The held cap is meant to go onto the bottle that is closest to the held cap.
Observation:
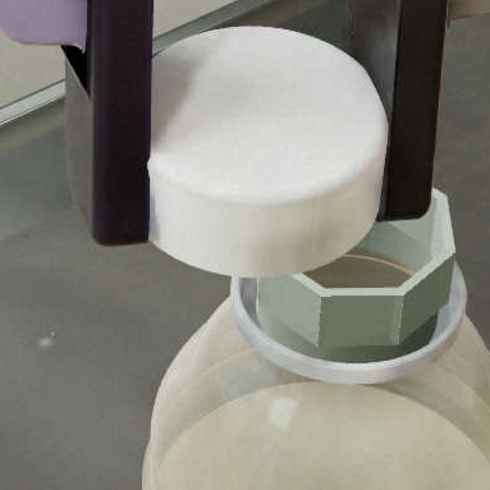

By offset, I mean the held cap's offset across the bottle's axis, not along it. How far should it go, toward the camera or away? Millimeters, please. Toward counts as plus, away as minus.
-7 mm

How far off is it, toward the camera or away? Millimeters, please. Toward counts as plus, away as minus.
+7 mm

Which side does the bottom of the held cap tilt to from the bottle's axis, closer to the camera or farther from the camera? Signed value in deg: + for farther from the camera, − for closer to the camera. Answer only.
-0.2

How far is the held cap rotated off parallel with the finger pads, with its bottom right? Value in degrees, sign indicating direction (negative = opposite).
3.3

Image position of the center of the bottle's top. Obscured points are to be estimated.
(355, 224)

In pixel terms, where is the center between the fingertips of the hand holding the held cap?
(245, 205)

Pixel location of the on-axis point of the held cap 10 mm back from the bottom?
(255, 129)

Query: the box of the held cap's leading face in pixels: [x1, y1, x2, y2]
[123, 102, 380, 279]

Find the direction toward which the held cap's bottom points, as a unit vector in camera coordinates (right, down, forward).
[-0.02, 0.68, 0.74]

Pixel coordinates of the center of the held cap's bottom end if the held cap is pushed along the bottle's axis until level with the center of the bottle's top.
(248, 252)

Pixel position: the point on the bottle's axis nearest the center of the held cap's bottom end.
(362, 157)
